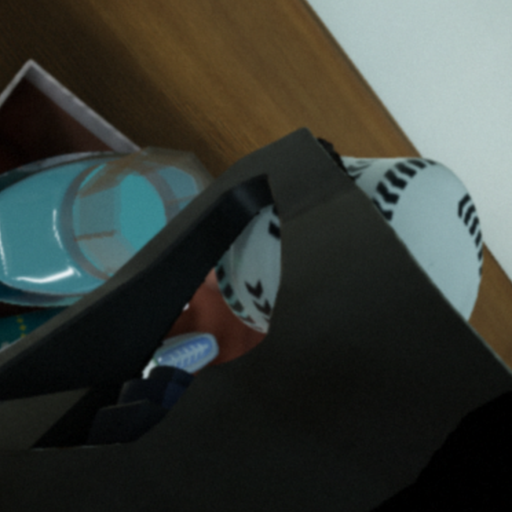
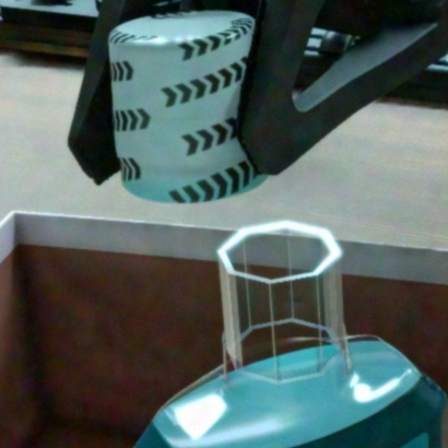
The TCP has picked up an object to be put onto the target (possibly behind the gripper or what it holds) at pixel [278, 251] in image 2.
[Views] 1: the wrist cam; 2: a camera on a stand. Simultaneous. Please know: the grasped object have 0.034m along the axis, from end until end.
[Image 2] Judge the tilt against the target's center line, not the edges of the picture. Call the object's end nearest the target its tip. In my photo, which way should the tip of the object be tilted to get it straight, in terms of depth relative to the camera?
Away from the camera
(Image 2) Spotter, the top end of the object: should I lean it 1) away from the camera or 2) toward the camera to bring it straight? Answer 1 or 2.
2
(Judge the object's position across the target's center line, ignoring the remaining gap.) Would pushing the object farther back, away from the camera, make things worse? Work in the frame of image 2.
Yes
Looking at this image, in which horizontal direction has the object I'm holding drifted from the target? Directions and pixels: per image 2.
To the left.
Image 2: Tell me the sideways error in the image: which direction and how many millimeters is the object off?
Left, 16 mm
